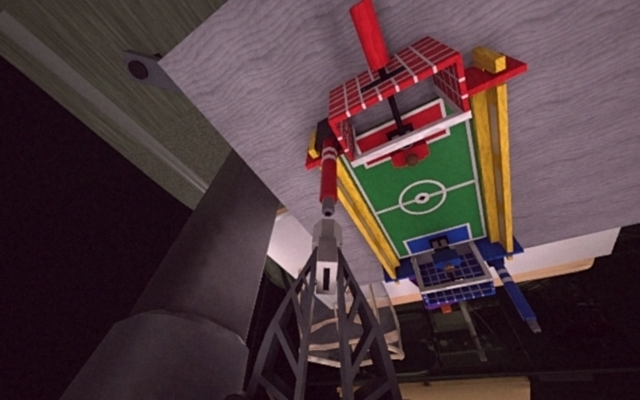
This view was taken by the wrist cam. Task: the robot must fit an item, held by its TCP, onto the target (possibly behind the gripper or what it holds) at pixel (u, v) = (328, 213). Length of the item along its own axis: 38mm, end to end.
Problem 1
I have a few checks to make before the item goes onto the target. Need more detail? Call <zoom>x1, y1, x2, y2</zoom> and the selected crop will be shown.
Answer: <zoom>280, 190, 390, 300</zoom>
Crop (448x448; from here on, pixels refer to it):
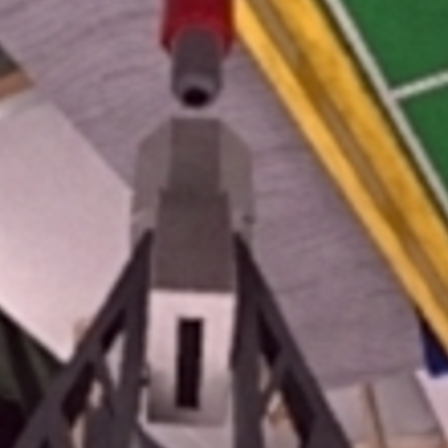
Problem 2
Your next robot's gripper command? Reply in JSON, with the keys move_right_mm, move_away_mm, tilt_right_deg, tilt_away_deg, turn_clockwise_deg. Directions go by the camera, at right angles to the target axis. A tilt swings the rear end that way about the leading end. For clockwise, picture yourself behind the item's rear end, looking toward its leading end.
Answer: {"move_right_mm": 0.2, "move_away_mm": 3.5, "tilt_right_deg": 0, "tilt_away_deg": 14, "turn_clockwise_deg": 0}
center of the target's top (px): [196, 97]
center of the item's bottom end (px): [193, 162]
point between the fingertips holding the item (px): [192, 236]
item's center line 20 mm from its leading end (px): [191, 255]
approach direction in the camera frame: [0.04, -0.67, 0.74]
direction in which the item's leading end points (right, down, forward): [0.04, -0.47, 0.88]
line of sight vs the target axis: 45.3°
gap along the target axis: 17 mm
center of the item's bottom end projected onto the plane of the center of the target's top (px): [195, 81]
